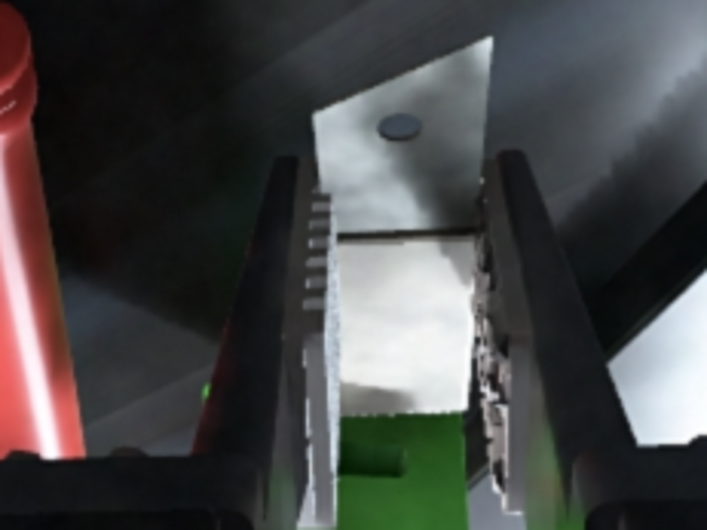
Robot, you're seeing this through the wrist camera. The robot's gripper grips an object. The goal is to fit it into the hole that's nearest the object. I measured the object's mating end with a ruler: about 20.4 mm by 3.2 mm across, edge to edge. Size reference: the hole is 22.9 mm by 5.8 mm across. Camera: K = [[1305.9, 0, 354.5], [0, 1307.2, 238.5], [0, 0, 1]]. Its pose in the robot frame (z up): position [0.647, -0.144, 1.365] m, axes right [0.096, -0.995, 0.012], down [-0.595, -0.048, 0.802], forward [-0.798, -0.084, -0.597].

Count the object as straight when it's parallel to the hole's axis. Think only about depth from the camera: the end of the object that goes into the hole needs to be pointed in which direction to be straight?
Toward the camera
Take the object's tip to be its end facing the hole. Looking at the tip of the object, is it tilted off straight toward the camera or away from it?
Away
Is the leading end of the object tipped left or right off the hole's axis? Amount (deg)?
right, 5.0°
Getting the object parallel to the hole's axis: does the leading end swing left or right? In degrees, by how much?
left, 5.0°
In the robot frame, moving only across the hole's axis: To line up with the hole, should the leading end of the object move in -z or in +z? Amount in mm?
+z, 4.2 mm
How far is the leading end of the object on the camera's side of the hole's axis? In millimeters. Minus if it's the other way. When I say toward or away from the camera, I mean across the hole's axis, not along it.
-6.0
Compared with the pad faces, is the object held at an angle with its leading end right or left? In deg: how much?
left, 1.5°
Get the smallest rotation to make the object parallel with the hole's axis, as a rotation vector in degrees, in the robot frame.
[0, 4, -6]
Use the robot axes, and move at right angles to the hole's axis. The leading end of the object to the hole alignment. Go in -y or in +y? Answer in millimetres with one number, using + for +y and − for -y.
+9.3
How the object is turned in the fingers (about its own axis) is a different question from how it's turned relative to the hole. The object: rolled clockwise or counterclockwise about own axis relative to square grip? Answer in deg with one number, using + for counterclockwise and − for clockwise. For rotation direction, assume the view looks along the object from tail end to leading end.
+1.1
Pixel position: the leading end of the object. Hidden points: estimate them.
[399, 410]
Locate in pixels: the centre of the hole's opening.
[334, 458]
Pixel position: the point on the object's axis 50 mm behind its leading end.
[407, 233]
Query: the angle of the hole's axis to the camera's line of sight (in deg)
27.5°
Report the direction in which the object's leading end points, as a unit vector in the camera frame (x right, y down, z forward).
[0.01, 0.53, 0.85]
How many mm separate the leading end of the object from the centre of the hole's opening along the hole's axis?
8.4 mm
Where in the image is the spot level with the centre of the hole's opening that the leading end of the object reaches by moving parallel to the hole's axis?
[393, 436]
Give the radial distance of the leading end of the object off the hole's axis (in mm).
10.2 mm
